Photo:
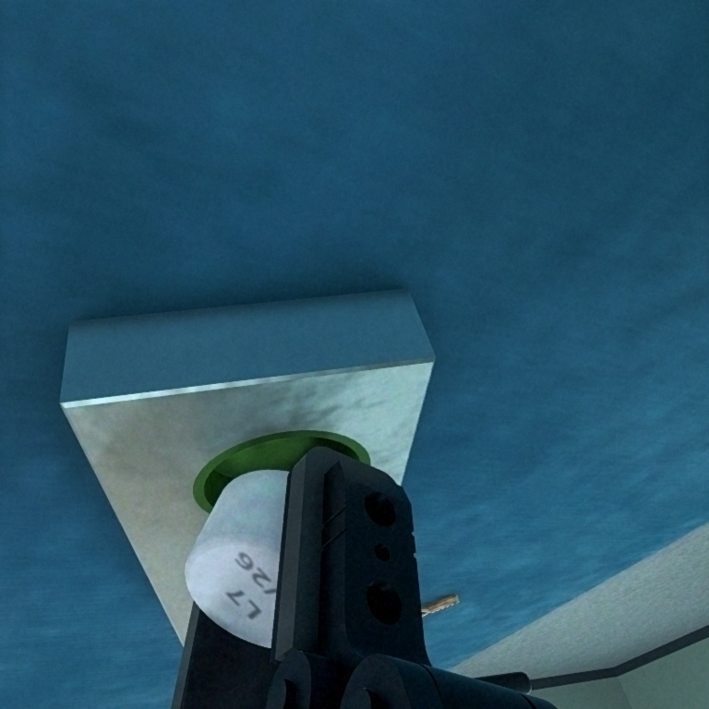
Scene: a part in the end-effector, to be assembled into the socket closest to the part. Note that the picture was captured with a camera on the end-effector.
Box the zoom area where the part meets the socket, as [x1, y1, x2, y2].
[140, 390, 450, 700]
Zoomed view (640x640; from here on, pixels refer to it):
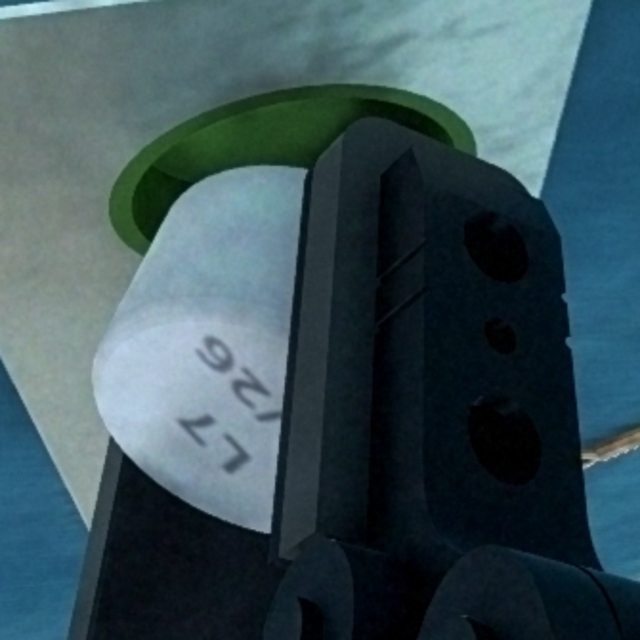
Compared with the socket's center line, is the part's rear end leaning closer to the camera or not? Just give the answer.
Yes
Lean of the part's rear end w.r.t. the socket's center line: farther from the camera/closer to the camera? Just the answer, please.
Closer
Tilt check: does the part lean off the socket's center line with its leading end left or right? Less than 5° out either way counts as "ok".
Right
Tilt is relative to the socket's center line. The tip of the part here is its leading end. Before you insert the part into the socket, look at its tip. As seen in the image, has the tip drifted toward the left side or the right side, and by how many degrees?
The right side, 25 degrees
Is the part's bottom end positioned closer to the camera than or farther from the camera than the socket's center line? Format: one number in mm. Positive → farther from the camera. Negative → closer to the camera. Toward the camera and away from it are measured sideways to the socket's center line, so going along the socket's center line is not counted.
0
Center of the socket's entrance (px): [298, 190]
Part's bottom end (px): [310, 285]
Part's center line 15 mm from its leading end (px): [258, 410]
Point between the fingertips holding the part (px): [319, 317]
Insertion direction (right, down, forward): [-0.22, -0.74, 0.63]
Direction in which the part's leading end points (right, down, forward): [0.23, -0.51, 0.83]
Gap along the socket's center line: 11 mm
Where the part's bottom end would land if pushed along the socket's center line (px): [295, 188]
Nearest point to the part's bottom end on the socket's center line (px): [314, 286]
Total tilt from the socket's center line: 31°
